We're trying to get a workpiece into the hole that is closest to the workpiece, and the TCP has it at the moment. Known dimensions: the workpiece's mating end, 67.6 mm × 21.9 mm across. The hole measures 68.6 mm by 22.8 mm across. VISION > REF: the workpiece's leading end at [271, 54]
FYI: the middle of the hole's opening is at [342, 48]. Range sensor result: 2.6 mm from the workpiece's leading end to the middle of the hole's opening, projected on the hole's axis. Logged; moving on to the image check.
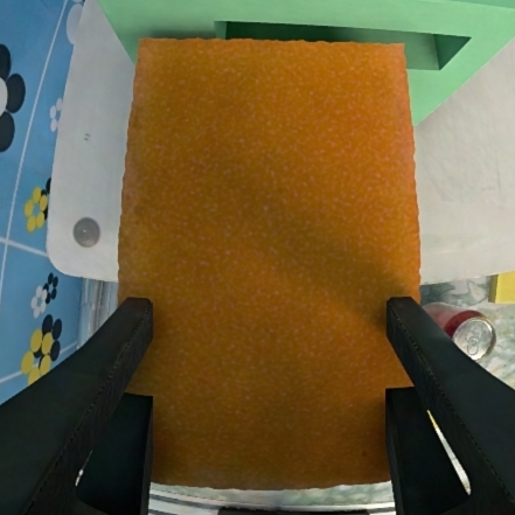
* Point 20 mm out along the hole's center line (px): [345, 118]
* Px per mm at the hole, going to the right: 3.6
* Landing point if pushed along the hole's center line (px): [271, 46]

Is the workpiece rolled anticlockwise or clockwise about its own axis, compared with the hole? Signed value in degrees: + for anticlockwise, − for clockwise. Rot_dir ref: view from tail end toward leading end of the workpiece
1

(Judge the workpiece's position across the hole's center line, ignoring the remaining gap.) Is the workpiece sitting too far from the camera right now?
No

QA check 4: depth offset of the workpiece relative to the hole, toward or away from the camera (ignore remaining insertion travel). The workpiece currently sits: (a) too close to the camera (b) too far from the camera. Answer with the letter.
a

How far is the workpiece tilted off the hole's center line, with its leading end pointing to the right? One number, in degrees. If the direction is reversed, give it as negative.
0

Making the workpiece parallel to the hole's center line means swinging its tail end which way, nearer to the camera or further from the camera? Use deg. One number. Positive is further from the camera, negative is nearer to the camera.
-4

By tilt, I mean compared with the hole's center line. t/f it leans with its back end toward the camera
false
